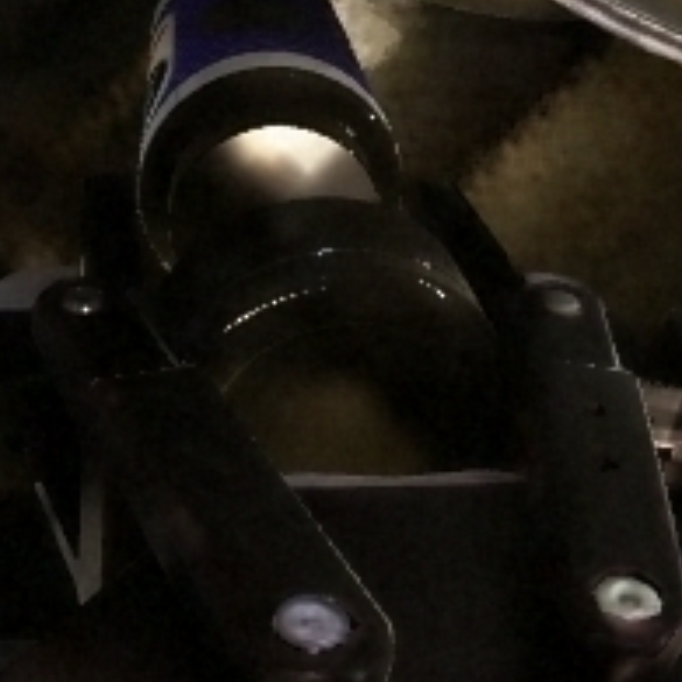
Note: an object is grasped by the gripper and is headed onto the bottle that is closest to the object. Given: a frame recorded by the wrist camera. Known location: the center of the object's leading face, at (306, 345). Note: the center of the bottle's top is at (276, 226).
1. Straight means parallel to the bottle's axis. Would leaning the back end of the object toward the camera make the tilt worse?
No
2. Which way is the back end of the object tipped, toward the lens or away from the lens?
Away from the lens
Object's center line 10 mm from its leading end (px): (321, 391)
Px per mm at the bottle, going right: 6.4
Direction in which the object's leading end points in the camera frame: [-0.04, -0.45, 0.89]
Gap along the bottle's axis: 34 mm
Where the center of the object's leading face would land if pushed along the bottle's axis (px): (286, 226)
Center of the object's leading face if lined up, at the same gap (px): (293, 345)
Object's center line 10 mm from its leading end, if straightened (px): (313, 389)
